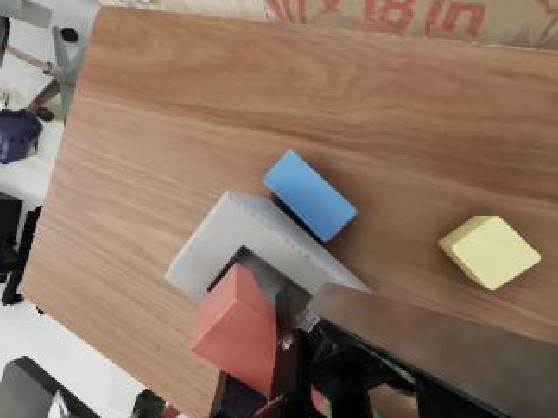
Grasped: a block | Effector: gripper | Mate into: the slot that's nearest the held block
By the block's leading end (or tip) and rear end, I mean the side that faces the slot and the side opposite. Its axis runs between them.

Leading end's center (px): (265, 316)
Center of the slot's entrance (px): (270, 299)
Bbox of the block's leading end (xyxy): [198, 261, 329, 365]
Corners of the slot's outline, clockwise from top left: (242, 244), (332, 308), (296, 350), (206, 290)
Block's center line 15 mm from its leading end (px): (268, 338)
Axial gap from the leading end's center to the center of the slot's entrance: 8.0 mm
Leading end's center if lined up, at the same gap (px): (273, 308)
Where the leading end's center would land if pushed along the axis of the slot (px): (263, 307)
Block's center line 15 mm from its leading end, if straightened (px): (270, 335)
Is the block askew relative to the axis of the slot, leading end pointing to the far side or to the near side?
Near side
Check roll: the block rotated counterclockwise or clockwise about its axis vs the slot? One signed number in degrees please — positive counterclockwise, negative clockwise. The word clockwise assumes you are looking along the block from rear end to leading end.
-1
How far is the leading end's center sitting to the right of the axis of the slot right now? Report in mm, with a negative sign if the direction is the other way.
-4.7
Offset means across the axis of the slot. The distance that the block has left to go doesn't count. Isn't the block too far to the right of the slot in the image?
No
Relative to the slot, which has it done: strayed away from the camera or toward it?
away
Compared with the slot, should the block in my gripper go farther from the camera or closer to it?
It should go closer to the camera.
